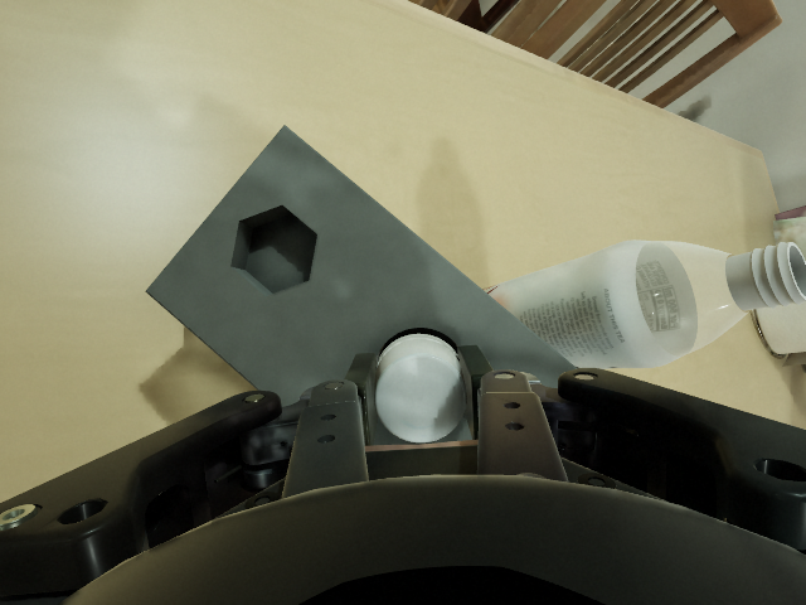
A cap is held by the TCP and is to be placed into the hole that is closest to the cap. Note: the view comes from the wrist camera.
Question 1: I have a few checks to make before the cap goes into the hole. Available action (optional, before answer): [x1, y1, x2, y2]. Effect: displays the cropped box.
[340, 290, 500, 450]
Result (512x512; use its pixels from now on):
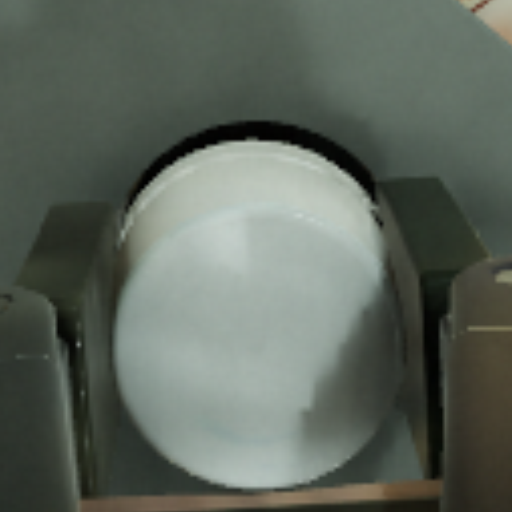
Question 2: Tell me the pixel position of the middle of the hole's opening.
(257, 273)
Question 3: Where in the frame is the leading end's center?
(252, 279)
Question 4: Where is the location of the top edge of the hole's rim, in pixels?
(257, 120)
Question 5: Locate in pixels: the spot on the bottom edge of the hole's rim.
(257, 427)
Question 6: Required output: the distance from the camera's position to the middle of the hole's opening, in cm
16.4 cm
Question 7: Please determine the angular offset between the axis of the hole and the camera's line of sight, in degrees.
8°
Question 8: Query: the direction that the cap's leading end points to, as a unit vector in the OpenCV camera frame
[0.02, -0.12, 0.99]
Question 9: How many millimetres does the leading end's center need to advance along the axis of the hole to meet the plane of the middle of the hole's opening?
Hard to tell from nearly end-on: about 0 to 16 mm. A look from the side would help.
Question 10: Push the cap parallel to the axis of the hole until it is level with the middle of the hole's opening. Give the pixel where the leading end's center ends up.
(253, 272)
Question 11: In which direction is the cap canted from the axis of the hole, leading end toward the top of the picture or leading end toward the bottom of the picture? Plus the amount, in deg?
up, 8°
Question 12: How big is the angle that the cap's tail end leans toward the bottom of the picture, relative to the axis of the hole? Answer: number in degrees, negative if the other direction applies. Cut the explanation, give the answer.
8
